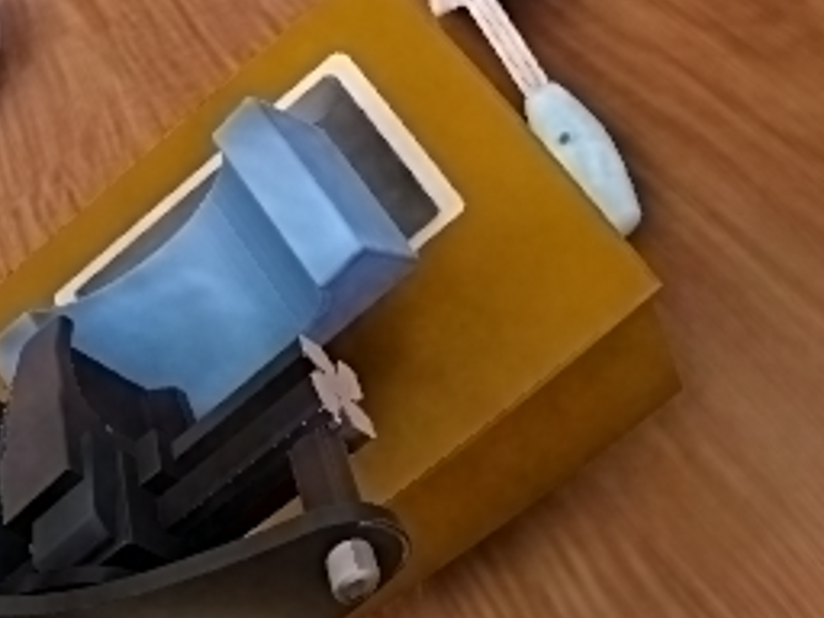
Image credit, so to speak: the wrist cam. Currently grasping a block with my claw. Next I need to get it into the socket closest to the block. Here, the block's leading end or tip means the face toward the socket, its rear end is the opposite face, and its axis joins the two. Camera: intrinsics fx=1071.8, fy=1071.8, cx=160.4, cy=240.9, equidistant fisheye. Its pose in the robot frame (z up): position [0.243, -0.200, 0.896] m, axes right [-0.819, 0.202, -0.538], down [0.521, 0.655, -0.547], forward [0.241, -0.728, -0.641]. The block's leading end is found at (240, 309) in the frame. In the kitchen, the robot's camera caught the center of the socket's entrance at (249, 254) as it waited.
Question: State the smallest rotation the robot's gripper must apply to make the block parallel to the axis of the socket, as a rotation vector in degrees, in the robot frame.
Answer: [0, -6, 3]
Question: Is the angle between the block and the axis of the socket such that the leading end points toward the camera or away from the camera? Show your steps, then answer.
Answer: Leading end at (240, 309)
30 mm back along its center line: (165, 307)
If it were straight, that would be at (184, 296)
The difference has a component of 14.9 px away from the camera
At about 6.27 px/mm, that's 14.9 / 6.27 = 2.4 mm
Its rear end leans asin(2.4 / 30) = 5° that way, so its leading end points toward the camera
Answer: Toward
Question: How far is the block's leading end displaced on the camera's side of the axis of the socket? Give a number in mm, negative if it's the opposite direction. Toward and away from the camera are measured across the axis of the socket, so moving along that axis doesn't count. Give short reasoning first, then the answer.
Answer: Leading end at (240, 309), socket at (249, 254)
Gap along the axis ≈ 11.9 mm
Pushed straight in, it lands at (258, 313)
Its miss has a component of 26.7 px toward the camera
Scale that way ≈ 5.13 px/mm
Offset = 26.7 / 5.13 = 5.2 mm
Answer: 5.2
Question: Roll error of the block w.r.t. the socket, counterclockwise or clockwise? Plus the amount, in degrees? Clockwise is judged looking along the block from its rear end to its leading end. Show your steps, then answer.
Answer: Across its leading end, its midline runs from (193, 246) to (289, 374)
Matched to the socket, that would run from (193, 246) to (289, 374)
So it's rolled about 0°
Answer: 0 degrees
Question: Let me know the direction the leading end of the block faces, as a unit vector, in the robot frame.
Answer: [-0.11, -0.52, -0.85]
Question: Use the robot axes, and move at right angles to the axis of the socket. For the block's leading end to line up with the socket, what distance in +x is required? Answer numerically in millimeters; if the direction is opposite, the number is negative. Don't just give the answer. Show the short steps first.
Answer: Move down in the image ≈ -9.9 mm, along [0.74, 0.57, -0.35]
Move away from the camera ≈ 5.2 mm, along [0.67, -0.63, 0.39]
x: -9.9 × 0.74 + 5.2 × 0.67 = -3.8 mm
Answer: -3.8
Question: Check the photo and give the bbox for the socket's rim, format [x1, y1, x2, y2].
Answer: [67, 70, 447, 437]
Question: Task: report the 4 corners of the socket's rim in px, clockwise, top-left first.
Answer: (67, 297), (330, 70), (447, 207), (166, 437)
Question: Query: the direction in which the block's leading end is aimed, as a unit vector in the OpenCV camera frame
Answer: [0.44, 0.07, 0.89]
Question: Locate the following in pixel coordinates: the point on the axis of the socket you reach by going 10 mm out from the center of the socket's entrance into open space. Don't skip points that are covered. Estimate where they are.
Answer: (233, 248)
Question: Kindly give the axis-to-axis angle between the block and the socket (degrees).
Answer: 6 degrees
